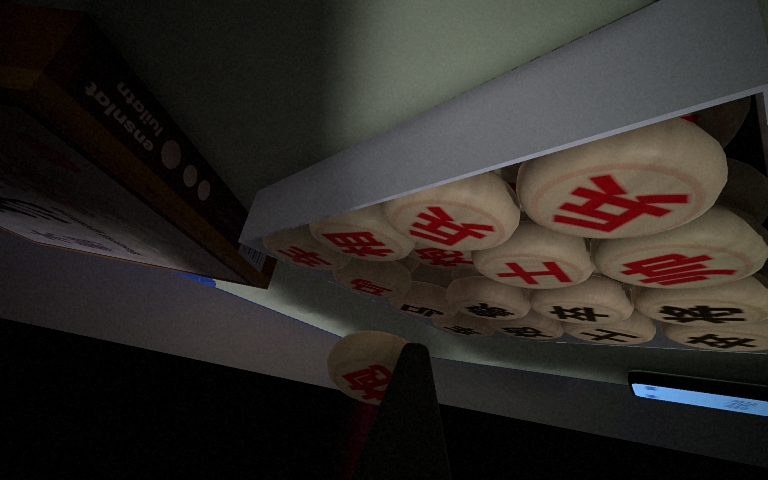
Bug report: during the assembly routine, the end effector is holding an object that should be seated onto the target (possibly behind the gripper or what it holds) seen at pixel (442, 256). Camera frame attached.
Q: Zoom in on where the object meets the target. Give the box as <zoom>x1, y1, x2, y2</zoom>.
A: <zoom>280, 160, 540, 420</zoom>
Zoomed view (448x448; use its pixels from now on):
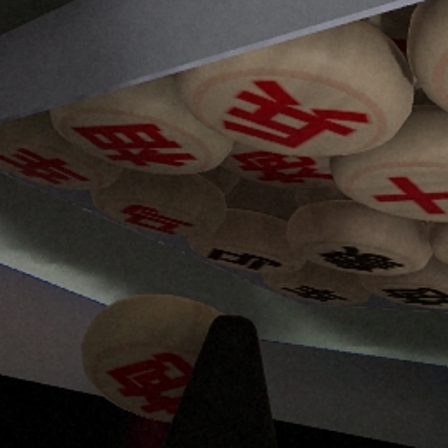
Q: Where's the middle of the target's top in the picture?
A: (280, 166)
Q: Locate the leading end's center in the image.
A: (173, 338)
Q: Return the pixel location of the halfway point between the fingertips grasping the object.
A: (232, 337)
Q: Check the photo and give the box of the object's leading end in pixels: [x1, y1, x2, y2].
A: [94, 287, 254, 383]
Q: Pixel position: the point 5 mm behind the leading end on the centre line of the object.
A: (167, 367)
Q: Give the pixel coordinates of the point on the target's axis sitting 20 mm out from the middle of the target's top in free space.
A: (261, 283)
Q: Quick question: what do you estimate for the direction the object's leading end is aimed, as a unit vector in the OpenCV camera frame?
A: [0.17, -0.63, 0.76]
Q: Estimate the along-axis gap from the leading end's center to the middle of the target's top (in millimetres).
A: 30.8 mm
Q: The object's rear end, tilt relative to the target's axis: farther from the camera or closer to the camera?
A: closer
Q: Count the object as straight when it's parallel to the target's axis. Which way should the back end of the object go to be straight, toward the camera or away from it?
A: Away from the camera, by 27.2°.
